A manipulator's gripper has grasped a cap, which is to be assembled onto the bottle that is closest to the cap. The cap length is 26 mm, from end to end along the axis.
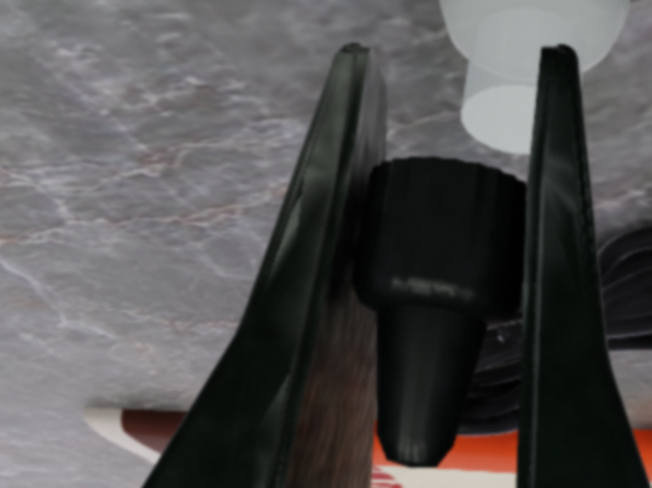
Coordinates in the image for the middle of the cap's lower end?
[451, 184]

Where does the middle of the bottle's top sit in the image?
[519, 121]

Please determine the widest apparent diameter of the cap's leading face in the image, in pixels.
165 px

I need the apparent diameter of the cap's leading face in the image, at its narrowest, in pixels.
50 px

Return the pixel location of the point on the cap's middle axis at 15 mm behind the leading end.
[428, 343]

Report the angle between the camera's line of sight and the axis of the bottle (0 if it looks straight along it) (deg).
54°

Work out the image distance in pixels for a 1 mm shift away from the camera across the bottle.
5.9

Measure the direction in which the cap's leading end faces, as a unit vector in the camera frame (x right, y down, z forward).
[0.14, -0.95, 0.29]

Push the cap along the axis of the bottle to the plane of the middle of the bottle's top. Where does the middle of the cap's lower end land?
[464, 95]

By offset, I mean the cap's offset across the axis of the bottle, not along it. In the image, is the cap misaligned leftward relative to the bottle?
Yes

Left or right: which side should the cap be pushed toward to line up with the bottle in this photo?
right

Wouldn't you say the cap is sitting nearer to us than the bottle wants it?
Yes

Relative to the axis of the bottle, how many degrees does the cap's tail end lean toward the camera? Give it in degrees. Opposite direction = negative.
-14

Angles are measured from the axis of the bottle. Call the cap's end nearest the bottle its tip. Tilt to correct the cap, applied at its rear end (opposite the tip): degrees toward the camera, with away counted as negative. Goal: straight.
14°
